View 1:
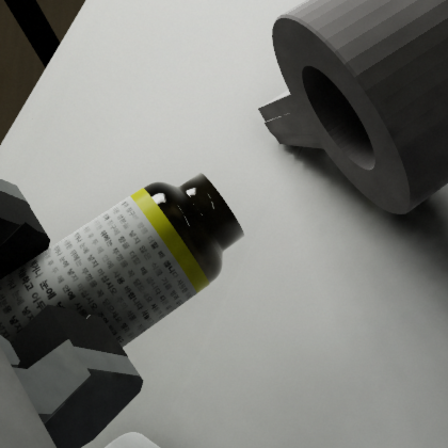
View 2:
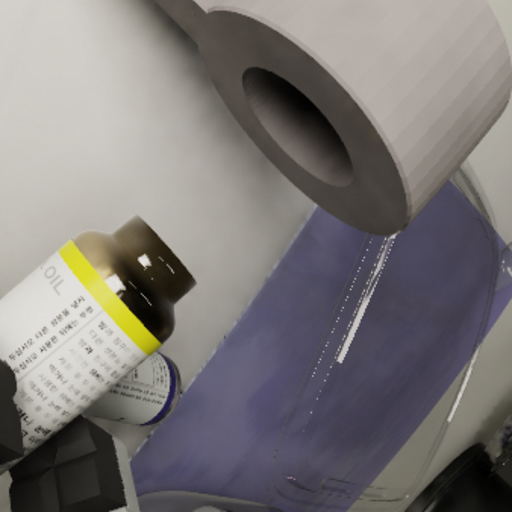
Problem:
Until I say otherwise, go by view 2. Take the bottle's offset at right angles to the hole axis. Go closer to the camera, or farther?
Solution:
Closer.
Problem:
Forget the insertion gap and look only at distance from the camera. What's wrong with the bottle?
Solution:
Too far from the camera.
